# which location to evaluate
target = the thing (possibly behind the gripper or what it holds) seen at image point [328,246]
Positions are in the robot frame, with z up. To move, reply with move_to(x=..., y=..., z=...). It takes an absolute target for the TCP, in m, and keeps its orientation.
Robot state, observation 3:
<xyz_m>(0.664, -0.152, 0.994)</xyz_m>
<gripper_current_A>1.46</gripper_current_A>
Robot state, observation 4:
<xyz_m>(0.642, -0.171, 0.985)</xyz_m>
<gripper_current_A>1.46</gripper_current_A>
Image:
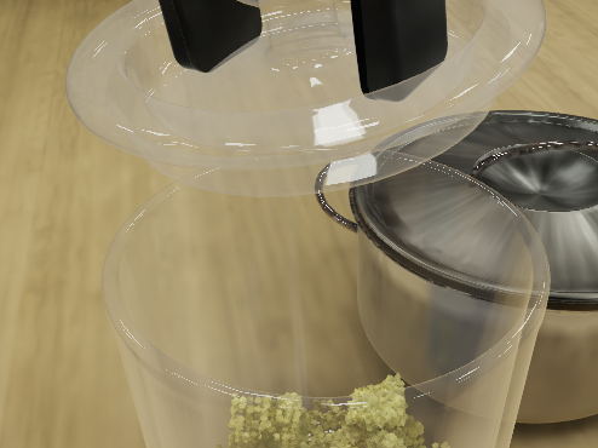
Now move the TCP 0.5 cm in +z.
move_to(x=0.642, y=-0.171, z=0.990)
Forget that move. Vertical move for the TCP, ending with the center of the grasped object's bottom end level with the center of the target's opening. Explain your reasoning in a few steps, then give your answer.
Now at (0.642, -0.171, 0.985)
Move by (0.000, 0.000, -0.021)
x: 0.642 + 0.000 = 0.642
y: -0.171 + 0.000 = -0.171
z: 0.985 - 0.021 = 0.964
Final answer: move_to(x=0.642, y=-0.171, z=0.964)
